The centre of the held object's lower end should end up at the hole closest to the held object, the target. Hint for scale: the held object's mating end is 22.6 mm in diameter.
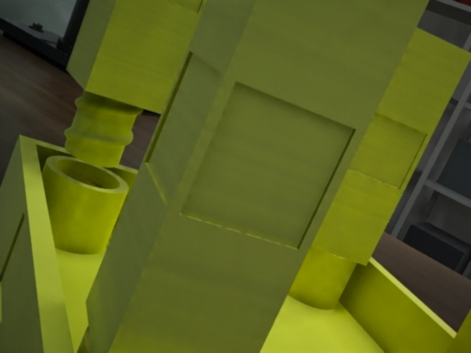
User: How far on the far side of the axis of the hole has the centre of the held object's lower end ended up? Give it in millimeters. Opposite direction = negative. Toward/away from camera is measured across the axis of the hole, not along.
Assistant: -3.4
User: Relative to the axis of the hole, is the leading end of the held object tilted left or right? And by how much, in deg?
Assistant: right, 1.0 degrees
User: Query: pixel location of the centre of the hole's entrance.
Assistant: (88, 174)
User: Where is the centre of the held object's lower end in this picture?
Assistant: (91, 156)
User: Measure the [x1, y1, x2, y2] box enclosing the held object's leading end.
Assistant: [63, 144, 118, 168]
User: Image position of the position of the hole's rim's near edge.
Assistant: (84, 183)
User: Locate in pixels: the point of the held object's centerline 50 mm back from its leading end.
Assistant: (138, 26)
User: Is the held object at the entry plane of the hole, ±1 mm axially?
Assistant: no
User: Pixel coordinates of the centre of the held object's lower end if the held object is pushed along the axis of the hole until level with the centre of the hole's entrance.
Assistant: (84, 175)
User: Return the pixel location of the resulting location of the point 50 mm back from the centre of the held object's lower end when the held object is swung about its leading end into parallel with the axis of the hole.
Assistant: (140, 27)
